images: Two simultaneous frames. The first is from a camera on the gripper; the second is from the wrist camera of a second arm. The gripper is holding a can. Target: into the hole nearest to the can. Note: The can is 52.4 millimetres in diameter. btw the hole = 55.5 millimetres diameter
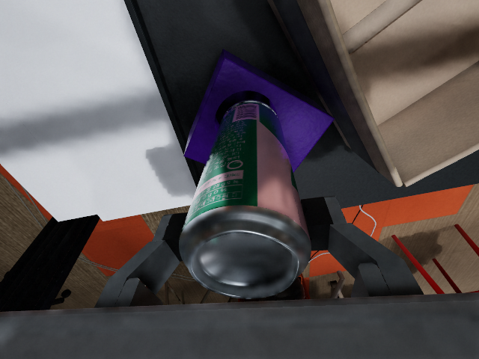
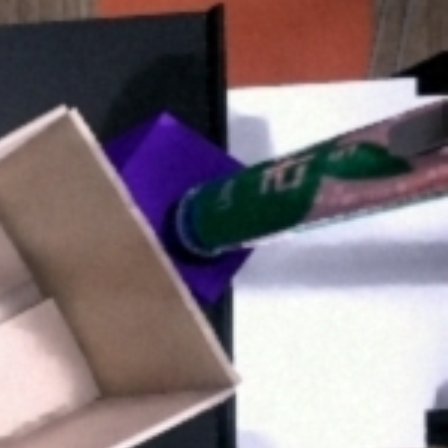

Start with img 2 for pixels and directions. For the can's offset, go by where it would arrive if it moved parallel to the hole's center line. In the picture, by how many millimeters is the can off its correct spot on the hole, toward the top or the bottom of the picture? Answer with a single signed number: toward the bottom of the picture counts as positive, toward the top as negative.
-4.7 mm

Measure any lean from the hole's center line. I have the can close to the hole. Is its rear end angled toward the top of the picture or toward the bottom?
Bottom

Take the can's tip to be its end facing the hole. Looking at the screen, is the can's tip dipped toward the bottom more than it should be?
No

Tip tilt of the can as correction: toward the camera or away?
As correction, the tip should be tilted 7° away from the camera.

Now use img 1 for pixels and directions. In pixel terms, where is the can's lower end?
(250, 130)

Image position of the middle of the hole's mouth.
(246, 123)

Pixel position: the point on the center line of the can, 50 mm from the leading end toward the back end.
(248, 158)

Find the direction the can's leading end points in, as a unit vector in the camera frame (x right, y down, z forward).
[0.06, -0.57, 0.82]

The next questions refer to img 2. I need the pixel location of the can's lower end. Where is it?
(207, 219)

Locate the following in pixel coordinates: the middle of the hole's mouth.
(202, 228)

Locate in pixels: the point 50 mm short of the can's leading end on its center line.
(311, 188)

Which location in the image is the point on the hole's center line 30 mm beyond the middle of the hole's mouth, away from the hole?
(254, 210)

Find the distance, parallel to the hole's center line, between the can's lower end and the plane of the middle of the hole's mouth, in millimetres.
5.5 mm

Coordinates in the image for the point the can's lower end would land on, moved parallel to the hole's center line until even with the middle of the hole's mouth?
(198, 223)

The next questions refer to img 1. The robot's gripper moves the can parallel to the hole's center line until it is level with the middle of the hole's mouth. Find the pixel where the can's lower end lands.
(249, 127)

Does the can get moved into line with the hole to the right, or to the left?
left

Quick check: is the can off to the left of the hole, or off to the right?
It's off to the right.
